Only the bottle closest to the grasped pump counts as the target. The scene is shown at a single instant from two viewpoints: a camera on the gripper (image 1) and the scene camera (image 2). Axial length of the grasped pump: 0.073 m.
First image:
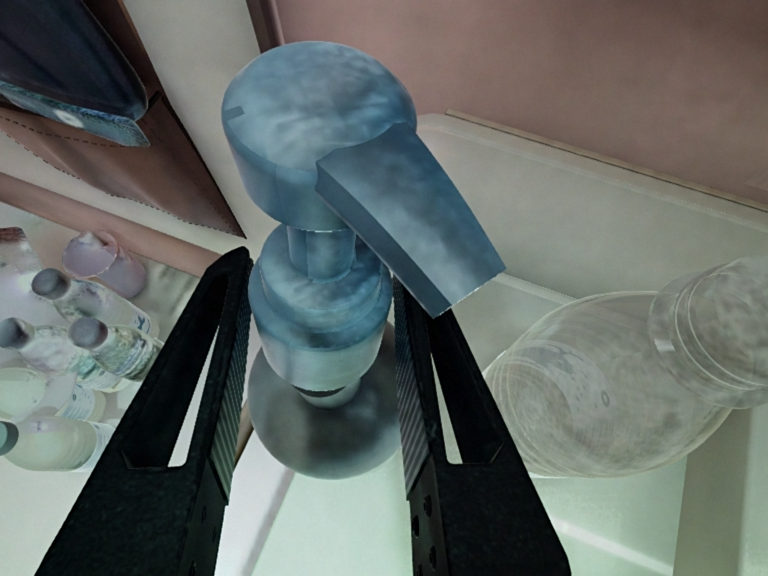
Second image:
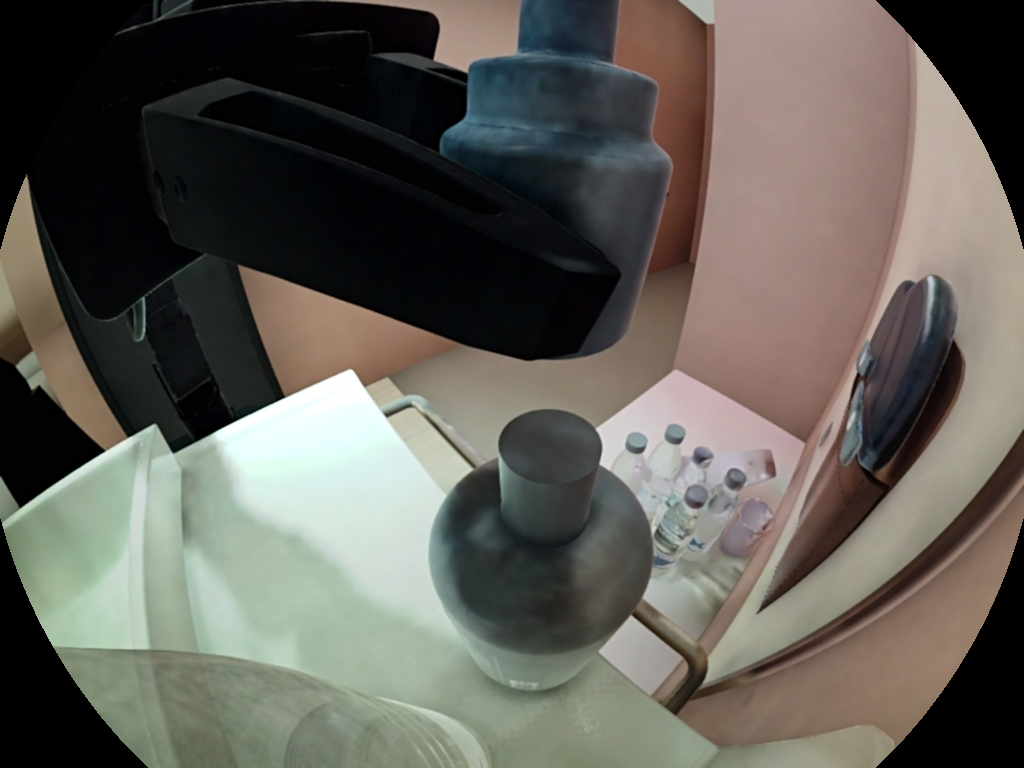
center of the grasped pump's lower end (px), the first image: (322, 335)
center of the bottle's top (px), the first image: (321, 360)
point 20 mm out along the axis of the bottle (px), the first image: (312, 344)
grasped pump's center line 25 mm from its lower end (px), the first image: (322, 285)
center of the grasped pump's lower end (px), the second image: (540, 301)
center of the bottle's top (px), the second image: (550, 442)
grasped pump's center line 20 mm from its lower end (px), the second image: (553, 178)
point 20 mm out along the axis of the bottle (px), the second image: (555, 368)
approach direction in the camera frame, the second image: [0.02, 0.80, 0.59]
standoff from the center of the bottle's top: 35.4 mm
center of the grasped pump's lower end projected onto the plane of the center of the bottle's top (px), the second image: (535, 454)
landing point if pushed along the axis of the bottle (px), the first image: (335, 365)

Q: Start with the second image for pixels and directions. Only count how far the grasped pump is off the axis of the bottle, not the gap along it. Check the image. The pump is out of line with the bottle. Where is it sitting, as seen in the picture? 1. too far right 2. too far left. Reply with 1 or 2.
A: 2

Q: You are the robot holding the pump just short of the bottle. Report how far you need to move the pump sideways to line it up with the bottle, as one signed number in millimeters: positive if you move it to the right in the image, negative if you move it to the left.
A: +3.2 mm

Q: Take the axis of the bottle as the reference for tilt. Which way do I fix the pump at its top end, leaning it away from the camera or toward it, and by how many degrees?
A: Away from the camera, 9°

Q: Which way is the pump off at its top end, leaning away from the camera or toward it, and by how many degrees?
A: Toward the camera, 9°

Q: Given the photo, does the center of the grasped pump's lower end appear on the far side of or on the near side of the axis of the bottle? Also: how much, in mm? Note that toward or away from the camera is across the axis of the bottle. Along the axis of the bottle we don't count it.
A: near side, 3.7 mm

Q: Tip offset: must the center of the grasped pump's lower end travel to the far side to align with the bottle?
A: yes

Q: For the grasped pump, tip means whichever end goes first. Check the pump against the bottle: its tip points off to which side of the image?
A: Left

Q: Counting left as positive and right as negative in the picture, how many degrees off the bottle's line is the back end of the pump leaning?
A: -5°
